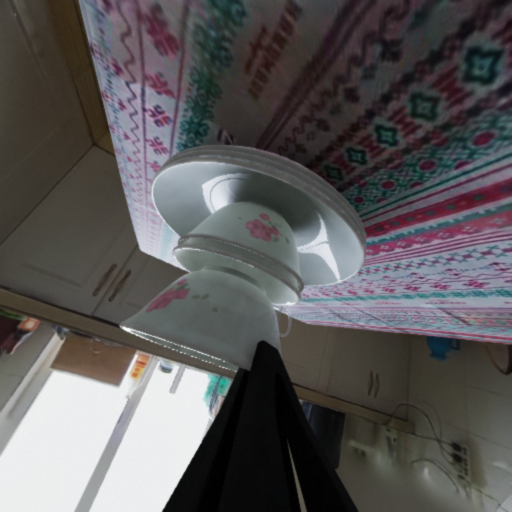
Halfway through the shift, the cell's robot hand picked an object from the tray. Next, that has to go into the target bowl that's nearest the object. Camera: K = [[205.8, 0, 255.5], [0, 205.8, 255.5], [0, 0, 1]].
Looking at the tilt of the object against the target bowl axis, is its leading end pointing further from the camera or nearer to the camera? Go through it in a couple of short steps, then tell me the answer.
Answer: If it were straight, the object would be seen about 77° from end-on
It's seen about 69° from end-on
Its tail end leans 77 - 69 = 8° nearer to the camera, so its leading end points further from the camera
Answer: Further
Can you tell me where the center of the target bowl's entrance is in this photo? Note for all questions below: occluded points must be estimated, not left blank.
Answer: (235, 281)
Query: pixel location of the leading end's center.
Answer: (233, 284)
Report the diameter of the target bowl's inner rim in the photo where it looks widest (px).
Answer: 128 px
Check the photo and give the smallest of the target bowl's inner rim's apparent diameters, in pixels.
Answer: 32 px
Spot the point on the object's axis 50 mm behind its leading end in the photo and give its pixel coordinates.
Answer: (206, 351)
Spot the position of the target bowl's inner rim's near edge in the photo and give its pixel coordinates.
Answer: (242, 262)
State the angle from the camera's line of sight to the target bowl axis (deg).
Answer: 76°
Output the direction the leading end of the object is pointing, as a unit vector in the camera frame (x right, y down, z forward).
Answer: [0.29, -0.81, 0.51]
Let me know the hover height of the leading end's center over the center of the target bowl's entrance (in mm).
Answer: 4.9 mm
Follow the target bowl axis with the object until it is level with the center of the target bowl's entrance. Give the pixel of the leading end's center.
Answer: (235, 278)
